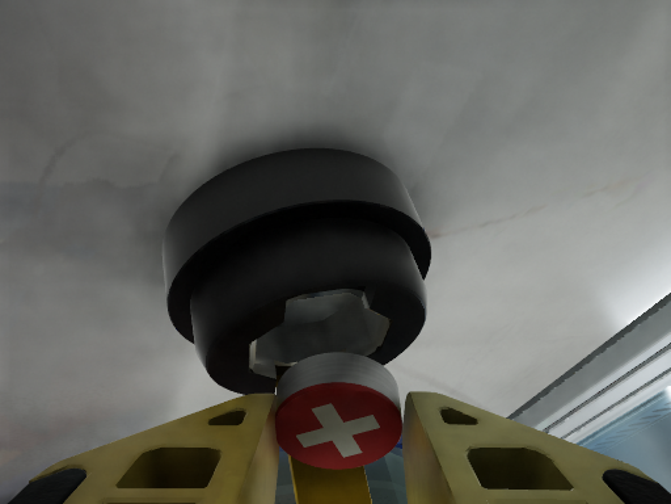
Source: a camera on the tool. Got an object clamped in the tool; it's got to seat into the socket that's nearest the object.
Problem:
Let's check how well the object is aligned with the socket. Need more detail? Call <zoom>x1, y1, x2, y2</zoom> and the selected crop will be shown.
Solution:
<zoom>210, 230, 480, 500</zoom>
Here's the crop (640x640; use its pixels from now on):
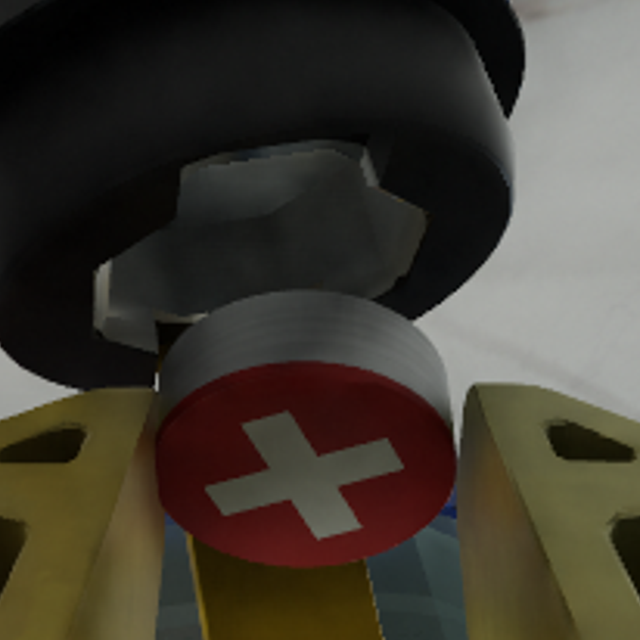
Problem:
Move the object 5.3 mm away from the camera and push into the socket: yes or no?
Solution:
No. That move goes the wrong way. Tilt the object's tail end 12° right and 20° away from the camera, pivoting on its leading end. Move the object 5.3 mm toward the camera. Then push it straight in.
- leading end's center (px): [302, 390]
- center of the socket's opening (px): [263, 265]
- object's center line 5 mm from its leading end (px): [303, 443]
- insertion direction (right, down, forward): [-0.25, -0.78, 0.57]
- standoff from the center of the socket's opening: 8.3 mm
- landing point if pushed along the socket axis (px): [276, 294]
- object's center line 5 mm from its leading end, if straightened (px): [320, 452]
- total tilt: 23°
